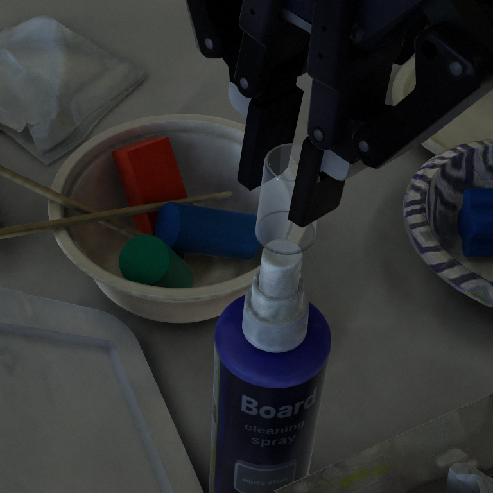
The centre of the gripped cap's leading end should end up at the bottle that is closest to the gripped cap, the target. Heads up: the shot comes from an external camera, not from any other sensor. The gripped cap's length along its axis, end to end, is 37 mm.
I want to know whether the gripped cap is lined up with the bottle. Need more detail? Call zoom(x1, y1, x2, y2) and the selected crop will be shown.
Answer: zoom(200, 110, 370, 280)
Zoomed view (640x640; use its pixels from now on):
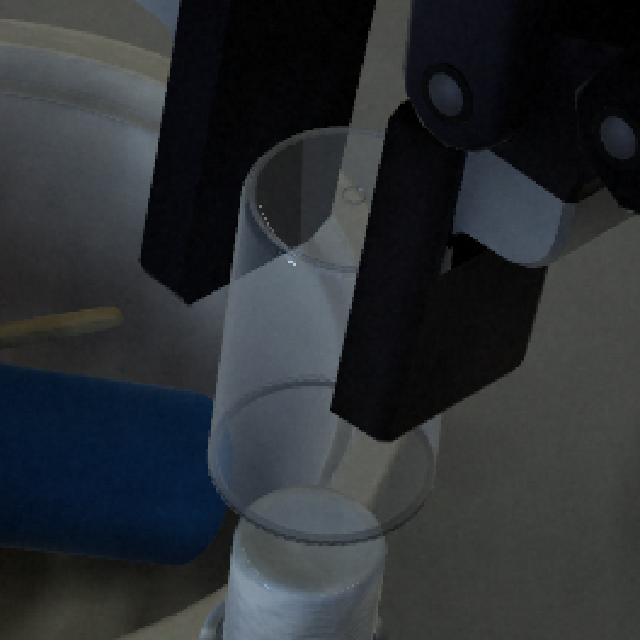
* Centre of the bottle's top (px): (310, 537)
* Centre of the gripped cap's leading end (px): (321, 461)
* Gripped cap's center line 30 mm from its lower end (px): (347, 247)
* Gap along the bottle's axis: 14.8 mm
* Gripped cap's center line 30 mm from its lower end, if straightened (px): (345, 246)
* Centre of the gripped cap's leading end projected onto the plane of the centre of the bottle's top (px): (310, 560)
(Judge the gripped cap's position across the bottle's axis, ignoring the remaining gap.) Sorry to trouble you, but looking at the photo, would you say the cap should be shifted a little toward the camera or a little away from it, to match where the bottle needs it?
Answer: away
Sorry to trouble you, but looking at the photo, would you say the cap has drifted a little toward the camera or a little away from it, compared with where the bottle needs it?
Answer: toward
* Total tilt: 0.6°
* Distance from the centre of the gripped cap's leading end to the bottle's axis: 3.1 mm
